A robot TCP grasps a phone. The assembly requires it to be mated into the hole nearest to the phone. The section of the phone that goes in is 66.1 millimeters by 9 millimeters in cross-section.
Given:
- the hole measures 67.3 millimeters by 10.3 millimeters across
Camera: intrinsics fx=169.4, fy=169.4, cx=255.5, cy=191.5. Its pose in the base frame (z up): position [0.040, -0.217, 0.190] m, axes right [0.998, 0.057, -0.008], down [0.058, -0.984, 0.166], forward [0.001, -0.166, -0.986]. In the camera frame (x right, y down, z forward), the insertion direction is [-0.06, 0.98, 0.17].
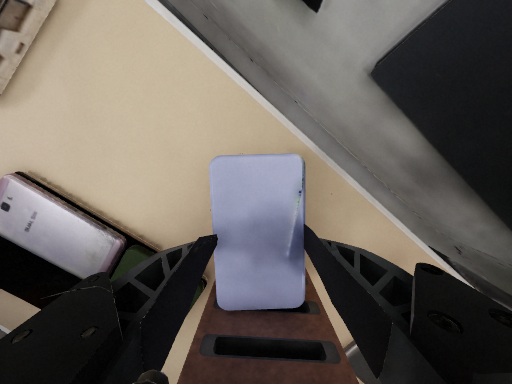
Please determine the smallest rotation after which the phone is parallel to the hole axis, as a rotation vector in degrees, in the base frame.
[3, 0, -5]
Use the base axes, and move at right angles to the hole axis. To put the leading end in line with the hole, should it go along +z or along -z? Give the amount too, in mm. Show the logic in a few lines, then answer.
Move right ≈ 4.3 mm, along [1.00, 0.00, 0.10]
Move to the far side ≈ 4.5 mm, along [0.10, 0.00, -1.00]
z: 4.3 × 0.1 + 4.5 × -1.0 = -4.1 mm
Answer: -z, 4.1 mm
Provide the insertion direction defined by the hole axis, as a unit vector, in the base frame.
[0.00, -1.00, 0.00]
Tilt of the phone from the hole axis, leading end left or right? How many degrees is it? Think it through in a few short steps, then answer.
Leading end at (261, 306)
50 mm back along its center line: (259, 243)
If it were straight, that would be at (265, 245)
The difference has a component of 6.3 px left
At about 1.38 px/mm, that's 6.3 / 1.38 = 4.6 mm
Its rear end leans asin(4.6 / 50) = 5° that way, so its leading end points right
Answer: right, 5 degrees
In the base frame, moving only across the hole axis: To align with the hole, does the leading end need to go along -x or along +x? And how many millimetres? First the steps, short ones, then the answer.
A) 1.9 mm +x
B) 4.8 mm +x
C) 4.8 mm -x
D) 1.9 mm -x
Move right ≈ 4.3 mm, along [1.00, 0.00, 0.10]
Move to the far side ≈ 4.5 mm, along [0.10, 0.00, -1.00]
x: 4.3 × 1.0 + 4.5 × 0.1 = 4.8 mm
Answer: B
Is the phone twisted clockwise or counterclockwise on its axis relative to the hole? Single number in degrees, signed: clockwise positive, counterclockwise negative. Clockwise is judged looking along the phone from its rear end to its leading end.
-1
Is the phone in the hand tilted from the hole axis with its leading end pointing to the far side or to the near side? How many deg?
near side, 2 degrees
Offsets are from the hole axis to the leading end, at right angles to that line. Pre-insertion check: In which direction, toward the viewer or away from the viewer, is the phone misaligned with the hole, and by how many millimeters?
Toward the viewer, 4.5 mm
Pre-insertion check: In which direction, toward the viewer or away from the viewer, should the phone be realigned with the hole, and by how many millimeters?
Away from the viewer, 4.5 mm
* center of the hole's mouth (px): (266, 305)
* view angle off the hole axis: 47 degrees
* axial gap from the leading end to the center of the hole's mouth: 2.3 mm
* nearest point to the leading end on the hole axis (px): (266, 302)
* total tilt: 6 degrees
